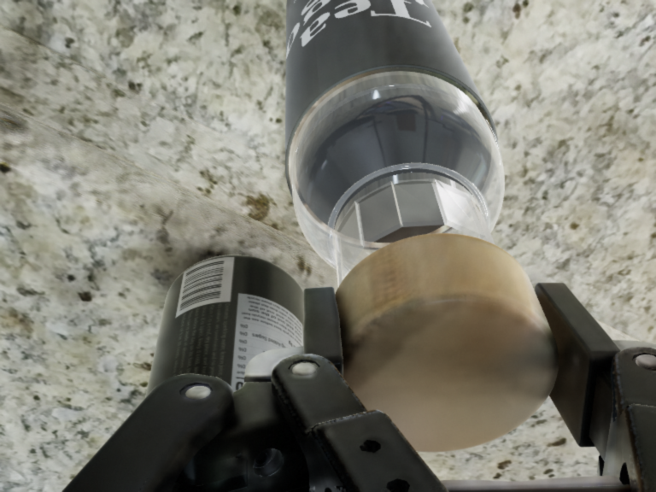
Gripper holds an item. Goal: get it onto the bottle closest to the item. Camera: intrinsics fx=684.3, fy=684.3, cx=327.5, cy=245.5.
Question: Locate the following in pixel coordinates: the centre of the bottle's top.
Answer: [420, 288]
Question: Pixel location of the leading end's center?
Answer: [430, 314]
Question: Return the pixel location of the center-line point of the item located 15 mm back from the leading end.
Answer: [440, 358]
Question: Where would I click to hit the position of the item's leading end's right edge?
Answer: [532, 292]
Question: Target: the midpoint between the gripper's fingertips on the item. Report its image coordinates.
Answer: [428, 316]
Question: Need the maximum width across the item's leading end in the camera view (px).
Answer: 205 px
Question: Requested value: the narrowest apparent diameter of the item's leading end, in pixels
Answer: 150 px
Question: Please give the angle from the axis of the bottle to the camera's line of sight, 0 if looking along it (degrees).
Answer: 42°
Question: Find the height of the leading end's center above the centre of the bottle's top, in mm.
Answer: 12.7 mm
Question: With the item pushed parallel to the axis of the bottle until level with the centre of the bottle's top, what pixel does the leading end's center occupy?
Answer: [422, 281]
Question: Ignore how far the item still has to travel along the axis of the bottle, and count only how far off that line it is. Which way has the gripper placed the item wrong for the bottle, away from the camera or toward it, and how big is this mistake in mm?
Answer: Toward the camera, 2.1 mm.
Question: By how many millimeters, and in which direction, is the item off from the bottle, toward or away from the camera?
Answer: 2.1 mm toward the camera
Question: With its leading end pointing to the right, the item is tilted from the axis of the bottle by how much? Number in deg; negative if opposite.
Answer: 1
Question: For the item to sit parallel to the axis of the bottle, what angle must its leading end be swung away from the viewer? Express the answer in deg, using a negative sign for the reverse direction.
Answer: -1
